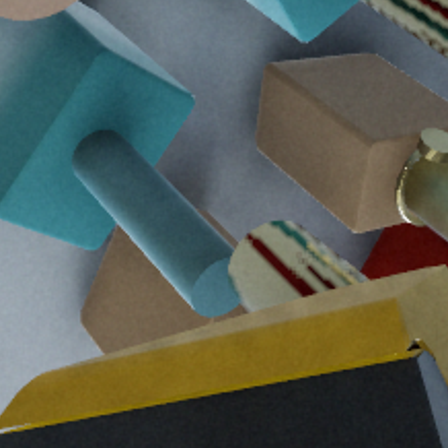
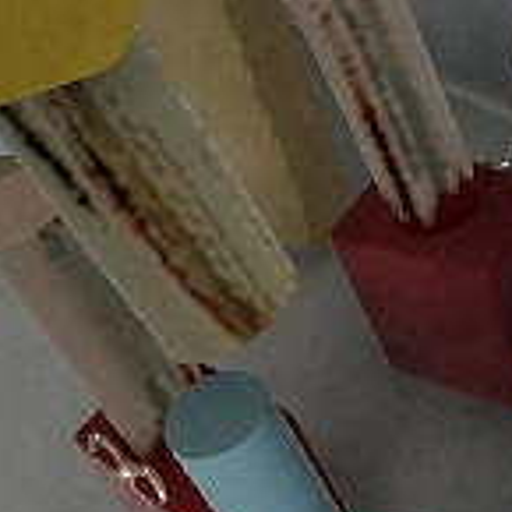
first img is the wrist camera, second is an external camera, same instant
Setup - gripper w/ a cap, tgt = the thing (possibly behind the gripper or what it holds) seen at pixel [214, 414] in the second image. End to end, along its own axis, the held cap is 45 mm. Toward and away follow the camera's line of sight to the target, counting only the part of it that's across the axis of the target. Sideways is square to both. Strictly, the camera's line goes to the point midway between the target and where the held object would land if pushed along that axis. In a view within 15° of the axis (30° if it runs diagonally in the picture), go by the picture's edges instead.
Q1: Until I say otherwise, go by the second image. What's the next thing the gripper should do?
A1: Swing the cap's tail end 4 degrees right and 12 degrees closer to the camera, pivoting on its leading end. Move the cap 5.5 mm left and 3.9 mm closer to the camera. Then push it straight on.
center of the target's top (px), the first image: x=222, y=287
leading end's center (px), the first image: x=272, y=265
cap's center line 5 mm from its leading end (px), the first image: x=290, y=282
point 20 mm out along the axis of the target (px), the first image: x=307, y=378
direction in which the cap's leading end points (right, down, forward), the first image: [-0.52, -0.34, 0.78]
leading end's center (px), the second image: x=230, y=310
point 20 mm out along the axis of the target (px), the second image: x=97, y=236
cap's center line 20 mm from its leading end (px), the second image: x=90, y=114
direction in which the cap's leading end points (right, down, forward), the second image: [0.54, 0.71, 0.46]
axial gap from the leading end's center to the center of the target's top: 5.1 mm
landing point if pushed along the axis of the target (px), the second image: x=255, y=352
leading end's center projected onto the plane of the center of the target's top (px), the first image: x=252, y=245

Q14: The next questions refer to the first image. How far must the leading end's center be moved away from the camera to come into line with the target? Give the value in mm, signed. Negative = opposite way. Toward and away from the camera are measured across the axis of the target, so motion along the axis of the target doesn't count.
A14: 1.9

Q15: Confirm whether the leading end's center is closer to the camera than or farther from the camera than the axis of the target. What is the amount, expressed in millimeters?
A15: closer, 1.9 mm
